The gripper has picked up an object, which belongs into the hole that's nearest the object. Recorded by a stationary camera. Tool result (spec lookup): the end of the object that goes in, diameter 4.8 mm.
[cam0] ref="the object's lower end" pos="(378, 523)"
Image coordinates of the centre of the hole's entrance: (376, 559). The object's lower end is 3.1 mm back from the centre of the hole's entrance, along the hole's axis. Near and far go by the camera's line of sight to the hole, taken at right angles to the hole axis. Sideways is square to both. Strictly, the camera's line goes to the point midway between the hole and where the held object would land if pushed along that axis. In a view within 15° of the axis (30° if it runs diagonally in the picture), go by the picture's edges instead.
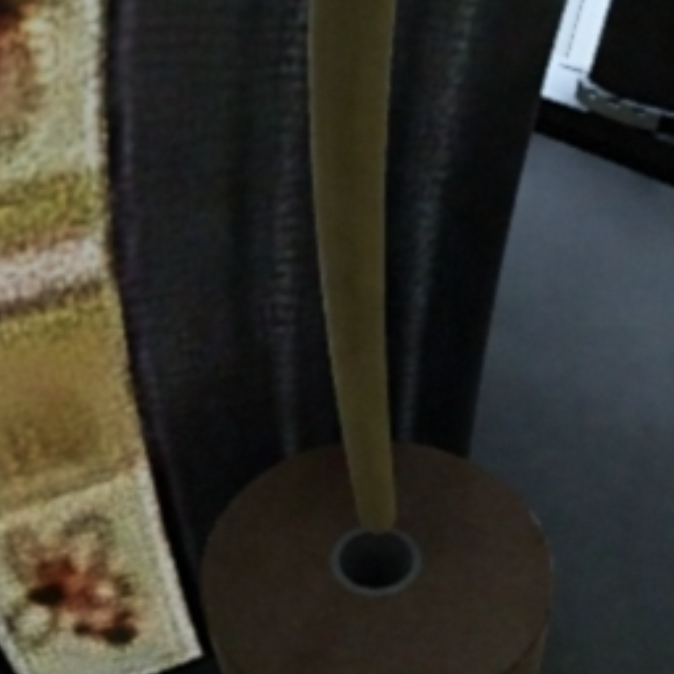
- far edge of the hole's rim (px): (375, 530)
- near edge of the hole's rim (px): (377, 589)
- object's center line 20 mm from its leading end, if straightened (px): (382, 352)
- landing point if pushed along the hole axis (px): (379, 544)
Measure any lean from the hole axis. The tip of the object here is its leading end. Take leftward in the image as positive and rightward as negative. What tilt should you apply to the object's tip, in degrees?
6°
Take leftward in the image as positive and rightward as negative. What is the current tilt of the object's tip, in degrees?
-6°
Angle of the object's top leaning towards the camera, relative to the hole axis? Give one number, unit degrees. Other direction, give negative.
2
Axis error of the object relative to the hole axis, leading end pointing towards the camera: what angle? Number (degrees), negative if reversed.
-2
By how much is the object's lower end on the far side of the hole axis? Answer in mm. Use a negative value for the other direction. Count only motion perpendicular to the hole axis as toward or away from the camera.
2
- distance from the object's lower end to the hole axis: 2 mm
